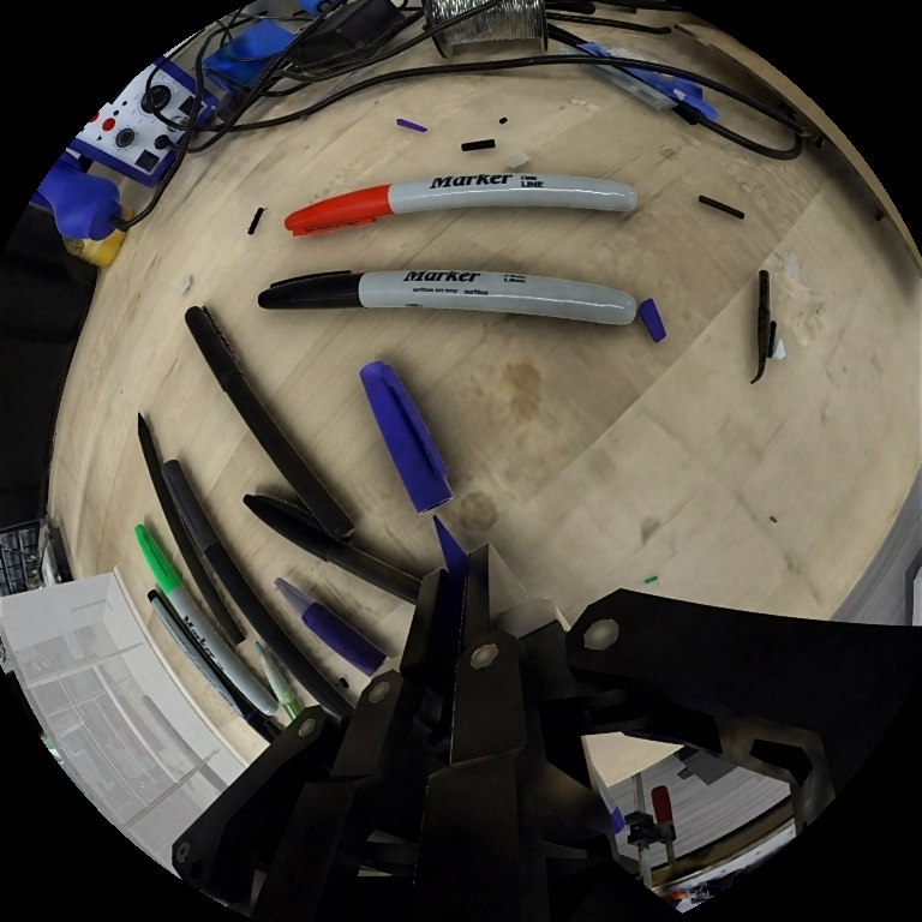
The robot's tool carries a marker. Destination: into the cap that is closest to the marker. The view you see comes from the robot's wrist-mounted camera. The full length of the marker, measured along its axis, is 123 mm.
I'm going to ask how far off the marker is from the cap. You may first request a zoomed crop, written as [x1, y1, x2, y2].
[370, 450, 500, 580]
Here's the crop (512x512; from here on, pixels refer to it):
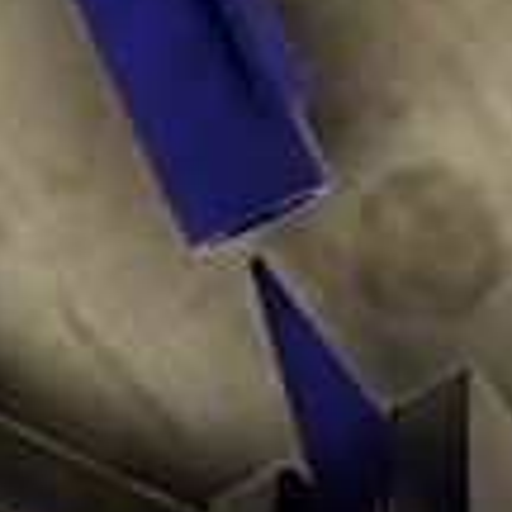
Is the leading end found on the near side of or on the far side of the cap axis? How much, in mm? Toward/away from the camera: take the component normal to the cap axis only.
Hard to tell from this view: somewhere between 15 mm to the near side and 6 mm to the far side. A closer look or another angle would help.
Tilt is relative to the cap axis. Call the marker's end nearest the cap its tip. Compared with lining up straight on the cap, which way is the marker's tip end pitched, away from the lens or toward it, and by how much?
Away from the lens, 12°
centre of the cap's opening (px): [261, 219]
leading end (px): [253, 258]
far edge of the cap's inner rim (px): [263, 223]
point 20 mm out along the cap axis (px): [384, 463]
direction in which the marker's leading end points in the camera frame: [-0.46, -0.82, 0.35]
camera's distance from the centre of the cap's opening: 10.1 cm
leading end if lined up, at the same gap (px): [275, 247]
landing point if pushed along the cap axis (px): [240, 231]
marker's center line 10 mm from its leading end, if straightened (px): [313, 379]
